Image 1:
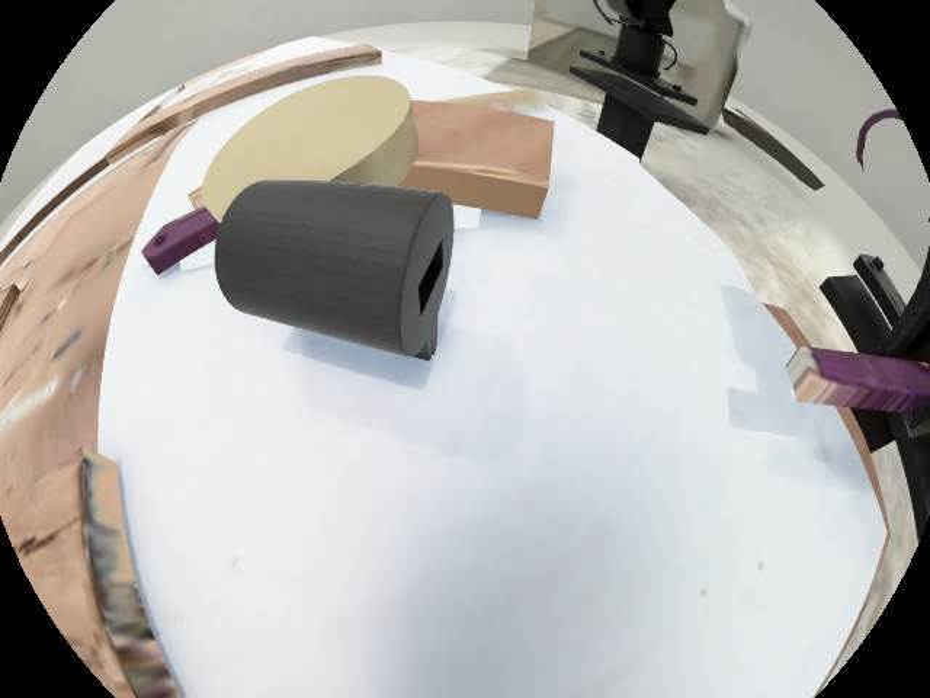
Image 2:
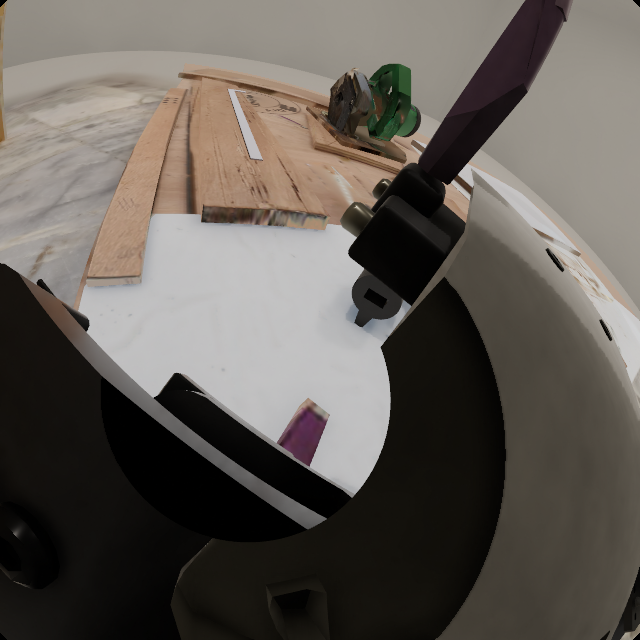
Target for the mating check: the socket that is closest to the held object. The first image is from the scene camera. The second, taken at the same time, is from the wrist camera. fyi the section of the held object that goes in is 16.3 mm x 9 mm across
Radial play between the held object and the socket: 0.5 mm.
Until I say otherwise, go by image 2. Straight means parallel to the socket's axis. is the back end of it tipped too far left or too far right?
right

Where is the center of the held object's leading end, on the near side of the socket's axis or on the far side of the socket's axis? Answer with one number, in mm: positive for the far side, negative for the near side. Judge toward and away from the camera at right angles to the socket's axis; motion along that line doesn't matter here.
-3.1

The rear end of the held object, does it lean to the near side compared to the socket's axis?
Yes

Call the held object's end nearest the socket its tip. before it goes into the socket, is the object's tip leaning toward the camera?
no

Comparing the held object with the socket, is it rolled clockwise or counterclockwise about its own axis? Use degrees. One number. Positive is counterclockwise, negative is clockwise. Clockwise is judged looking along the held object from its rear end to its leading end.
-8

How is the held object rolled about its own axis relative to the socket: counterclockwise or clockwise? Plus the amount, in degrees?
8 degrees clockwise
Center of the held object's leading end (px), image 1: (797, 373)
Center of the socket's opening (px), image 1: (431, 276)
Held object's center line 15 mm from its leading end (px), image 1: (828, 376)
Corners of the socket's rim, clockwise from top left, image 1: (442, 237), (442, 267), (420, 317), (418, 287)
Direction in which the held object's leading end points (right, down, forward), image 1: [-0.96, -0.10, 0.26]
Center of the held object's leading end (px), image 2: (314, 409)
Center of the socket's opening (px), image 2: (375, 298)
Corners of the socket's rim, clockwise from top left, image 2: (368, 287), (388, 300), (382, 309), (363, 297)
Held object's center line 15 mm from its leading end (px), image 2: (303, 431)
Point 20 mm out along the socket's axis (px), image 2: (367, 314)
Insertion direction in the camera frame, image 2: [0.42, -0.59, 0.69]
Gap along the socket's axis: 106.9 mm
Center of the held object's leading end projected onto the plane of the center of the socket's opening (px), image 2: (377, 295)
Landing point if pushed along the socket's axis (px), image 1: (430, 268)

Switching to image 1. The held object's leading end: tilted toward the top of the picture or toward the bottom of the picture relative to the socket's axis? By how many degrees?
9 degrees down

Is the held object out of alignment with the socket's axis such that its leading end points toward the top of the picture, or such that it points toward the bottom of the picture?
Down

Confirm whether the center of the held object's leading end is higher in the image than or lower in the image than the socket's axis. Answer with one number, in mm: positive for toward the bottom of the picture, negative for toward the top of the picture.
-1.7

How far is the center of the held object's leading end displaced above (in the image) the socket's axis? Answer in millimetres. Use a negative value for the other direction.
1.7
